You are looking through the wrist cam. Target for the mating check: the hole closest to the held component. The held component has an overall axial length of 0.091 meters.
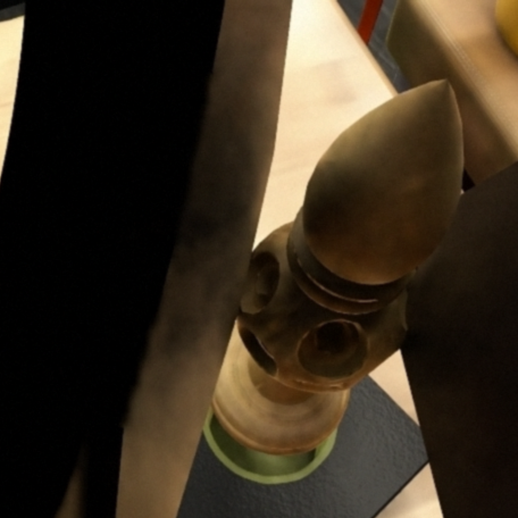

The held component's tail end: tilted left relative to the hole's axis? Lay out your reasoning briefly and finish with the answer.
Leading end at x=275, y=384
50 mm back along its center line: x=327, y=292
If it were straight, that would be at x=303, y=274
The difference has a component of 27.4 px right
At about 7.19 px/mm, that's 27.4 / 7.19 = 3.8 mm
Its tail end leans asin(3.8 / 50) = 4° that way, so its leading end points left
Final answer: No
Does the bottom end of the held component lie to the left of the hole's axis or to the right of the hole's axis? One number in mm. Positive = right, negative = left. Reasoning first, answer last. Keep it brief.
Leading end at x=275, y=384, hole at x=269, y=411
Gap along the axis ≈ 26.8 mm
Pushed straight in, it lands at x=267, y=417
Its miss has a component of 0.0 px left
Scale that way ≈ 3.9 px/mm
Offset = 0.0 / 3.9 = 0.0 mm
Final answer: 0.0
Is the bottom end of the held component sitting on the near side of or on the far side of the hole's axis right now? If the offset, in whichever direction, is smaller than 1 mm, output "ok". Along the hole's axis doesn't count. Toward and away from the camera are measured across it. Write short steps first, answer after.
Leading end at x=275, y=384, hole at x=269, y=411
Gap along the axis ≈ 26.8 mm
Pushed straight in, it lands at x=267, y=417
Its miss has a component of 6.0 px to the near side
Scale that way ≈ 3.83 px/mm
Offset = 6.0 / 3.83 = 1.6 mm
Final answer: Near side
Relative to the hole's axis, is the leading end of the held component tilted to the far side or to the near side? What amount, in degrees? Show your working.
Leading end at x=275, y=384
50 mm back along its center line: x=327, y=292
If it were straight, that would be at x=303, y=274
The difference has a component of 11.1 px to the near side
At about 6.24 px/mm, that's 11.1 / 6.24 = 1.8 mm
Its tail end leans asin(1.8 / 50) = 2° that way, so its leading end points to the far side
Final answer: Far side, 2°
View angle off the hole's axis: 16°
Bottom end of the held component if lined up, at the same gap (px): x=277, y=378
